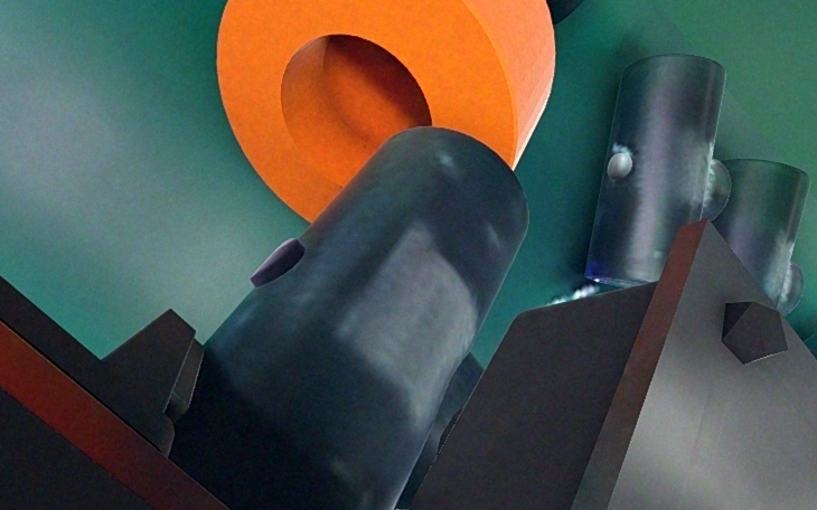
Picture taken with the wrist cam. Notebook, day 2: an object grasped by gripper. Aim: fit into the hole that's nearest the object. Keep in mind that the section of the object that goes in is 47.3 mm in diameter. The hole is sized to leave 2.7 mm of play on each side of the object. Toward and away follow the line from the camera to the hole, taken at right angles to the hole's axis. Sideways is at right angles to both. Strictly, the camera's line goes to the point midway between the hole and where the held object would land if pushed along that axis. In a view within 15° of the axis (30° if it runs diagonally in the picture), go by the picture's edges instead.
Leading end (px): (446, 199)
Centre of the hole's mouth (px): (353, 120)
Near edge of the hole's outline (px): (396, 57)
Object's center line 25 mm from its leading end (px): (408, 256)
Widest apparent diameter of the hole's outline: 174 px
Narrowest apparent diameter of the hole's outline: 135 px
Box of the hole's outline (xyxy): [280, 34, 432, 193]
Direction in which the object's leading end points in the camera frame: [0.46, -0.64, 0.61]
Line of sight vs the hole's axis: 38°
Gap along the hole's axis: 17 mm
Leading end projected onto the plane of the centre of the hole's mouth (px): (465, 169)
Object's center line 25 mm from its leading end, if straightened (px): (413, 253)

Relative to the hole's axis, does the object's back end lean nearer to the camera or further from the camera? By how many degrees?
5° further

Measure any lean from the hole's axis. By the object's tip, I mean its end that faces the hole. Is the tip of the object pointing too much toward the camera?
Yes
